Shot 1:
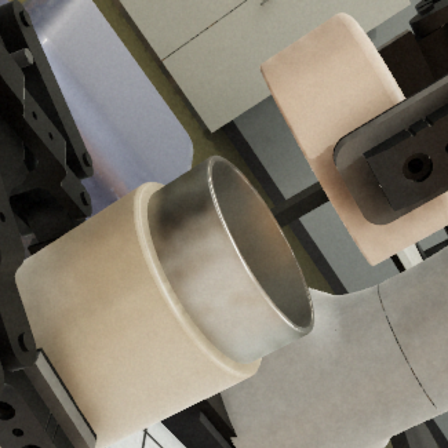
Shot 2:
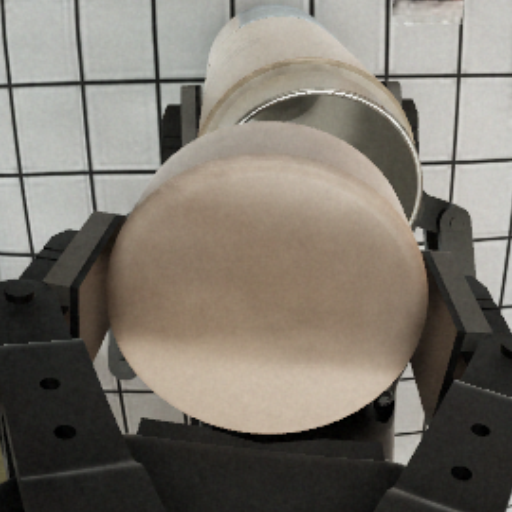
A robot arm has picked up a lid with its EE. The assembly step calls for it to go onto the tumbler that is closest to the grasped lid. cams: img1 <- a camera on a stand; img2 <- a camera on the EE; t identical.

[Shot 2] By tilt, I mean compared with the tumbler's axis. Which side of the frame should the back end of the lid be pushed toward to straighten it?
Right
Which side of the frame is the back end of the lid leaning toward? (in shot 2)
Left
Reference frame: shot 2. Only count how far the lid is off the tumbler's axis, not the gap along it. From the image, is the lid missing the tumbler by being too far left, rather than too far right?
Yes
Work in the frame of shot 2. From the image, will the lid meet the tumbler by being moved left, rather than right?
No
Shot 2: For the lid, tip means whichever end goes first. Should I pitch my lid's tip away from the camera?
No.
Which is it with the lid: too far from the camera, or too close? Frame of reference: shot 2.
Too far from the camera, 3.1 mm.
